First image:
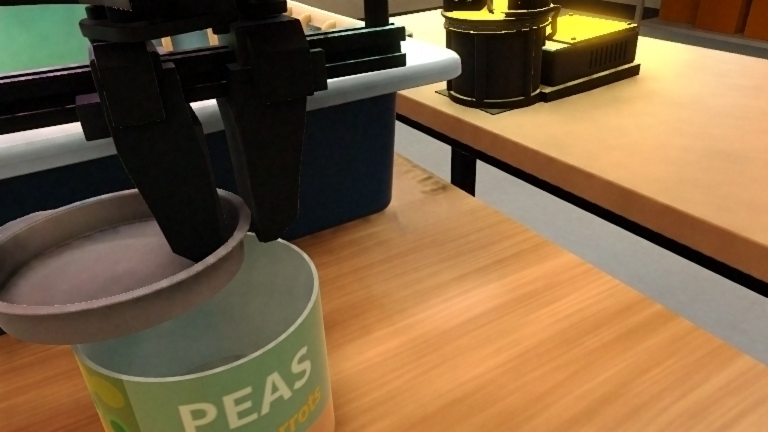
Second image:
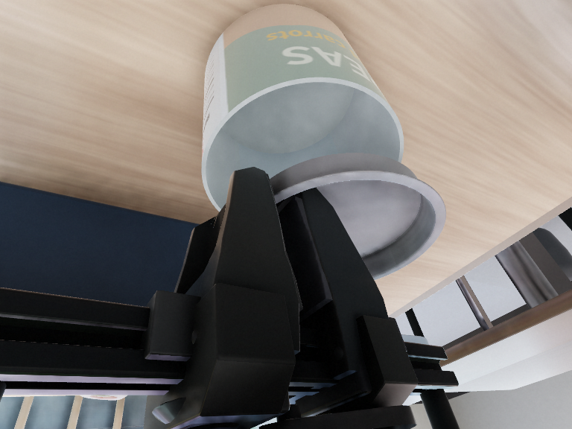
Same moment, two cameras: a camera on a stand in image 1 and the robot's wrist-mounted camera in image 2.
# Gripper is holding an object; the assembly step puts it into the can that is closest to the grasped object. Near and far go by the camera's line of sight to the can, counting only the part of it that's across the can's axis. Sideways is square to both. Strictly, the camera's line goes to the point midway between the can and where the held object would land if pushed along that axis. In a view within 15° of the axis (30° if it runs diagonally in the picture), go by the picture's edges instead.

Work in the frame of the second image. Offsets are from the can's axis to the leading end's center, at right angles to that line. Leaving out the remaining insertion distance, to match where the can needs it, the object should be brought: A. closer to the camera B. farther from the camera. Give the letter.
A

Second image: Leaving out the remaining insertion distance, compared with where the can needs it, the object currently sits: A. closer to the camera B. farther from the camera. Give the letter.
B

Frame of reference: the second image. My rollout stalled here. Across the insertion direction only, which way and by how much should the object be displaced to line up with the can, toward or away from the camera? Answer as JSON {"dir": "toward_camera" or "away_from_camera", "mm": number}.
{"dir": "toward_camera", "mm": 16}

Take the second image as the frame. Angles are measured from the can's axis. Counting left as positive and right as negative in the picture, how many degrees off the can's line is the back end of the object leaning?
3°

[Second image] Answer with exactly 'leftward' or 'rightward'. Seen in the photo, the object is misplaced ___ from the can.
rightward

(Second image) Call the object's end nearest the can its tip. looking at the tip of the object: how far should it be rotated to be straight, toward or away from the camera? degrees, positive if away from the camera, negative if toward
+3°

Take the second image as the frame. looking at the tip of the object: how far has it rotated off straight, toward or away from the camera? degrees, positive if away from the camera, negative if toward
-3°
